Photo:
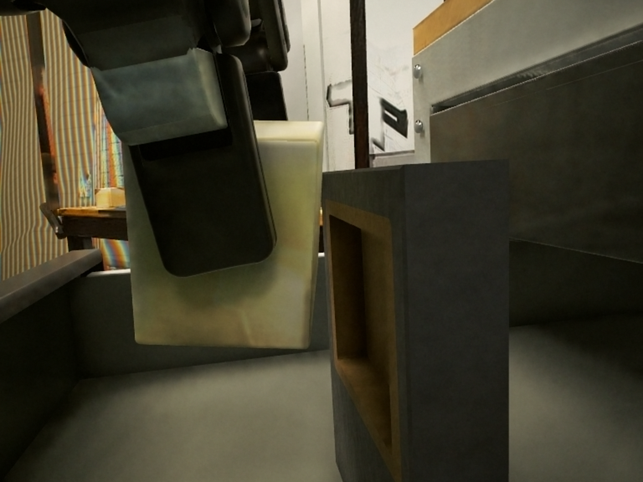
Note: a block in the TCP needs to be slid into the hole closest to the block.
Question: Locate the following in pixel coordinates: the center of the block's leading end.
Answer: (318, 218)
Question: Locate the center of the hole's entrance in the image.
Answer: (354, 312)
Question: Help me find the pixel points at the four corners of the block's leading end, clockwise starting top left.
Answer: (324, 121), (318, 265), (309, 351), (319, 135)
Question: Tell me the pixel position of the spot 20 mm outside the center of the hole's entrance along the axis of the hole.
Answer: (280, 320)
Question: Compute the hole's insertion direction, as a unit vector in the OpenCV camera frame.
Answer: [0.98, -0.08, 0.17]
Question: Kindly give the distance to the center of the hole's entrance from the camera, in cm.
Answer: 12.7 cm
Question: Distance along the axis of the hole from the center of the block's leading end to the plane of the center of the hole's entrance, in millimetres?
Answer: 8.6 mm
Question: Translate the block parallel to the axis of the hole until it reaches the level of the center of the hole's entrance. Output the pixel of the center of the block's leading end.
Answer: (350, 215)
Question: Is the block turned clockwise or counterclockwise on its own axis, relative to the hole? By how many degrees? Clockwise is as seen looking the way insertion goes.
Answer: Clockwise, 10°
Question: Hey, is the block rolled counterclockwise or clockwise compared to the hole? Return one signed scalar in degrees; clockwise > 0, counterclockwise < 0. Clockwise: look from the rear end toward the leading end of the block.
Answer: 10
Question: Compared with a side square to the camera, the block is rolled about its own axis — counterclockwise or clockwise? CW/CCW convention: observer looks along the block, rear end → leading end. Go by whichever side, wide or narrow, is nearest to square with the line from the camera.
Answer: Clockwise
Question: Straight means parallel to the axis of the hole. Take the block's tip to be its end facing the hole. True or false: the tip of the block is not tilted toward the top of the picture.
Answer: True
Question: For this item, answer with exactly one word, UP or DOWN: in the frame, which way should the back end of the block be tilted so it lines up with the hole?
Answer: DOWN
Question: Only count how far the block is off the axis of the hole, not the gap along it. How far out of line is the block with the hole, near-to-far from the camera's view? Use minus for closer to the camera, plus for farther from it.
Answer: -6.0 mm
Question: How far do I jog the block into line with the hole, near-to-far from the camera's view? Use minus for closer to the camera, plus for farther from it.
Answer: +6.0 mm
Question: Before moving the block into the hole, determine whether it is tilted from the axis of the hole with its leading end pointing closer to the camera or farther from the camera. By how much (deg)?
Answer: Closer, 10°
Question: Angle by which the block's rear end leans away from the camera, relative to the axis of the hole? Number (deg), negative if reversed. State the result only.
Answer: 10
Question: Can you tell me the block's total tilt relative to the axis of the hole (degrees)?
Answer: 13°
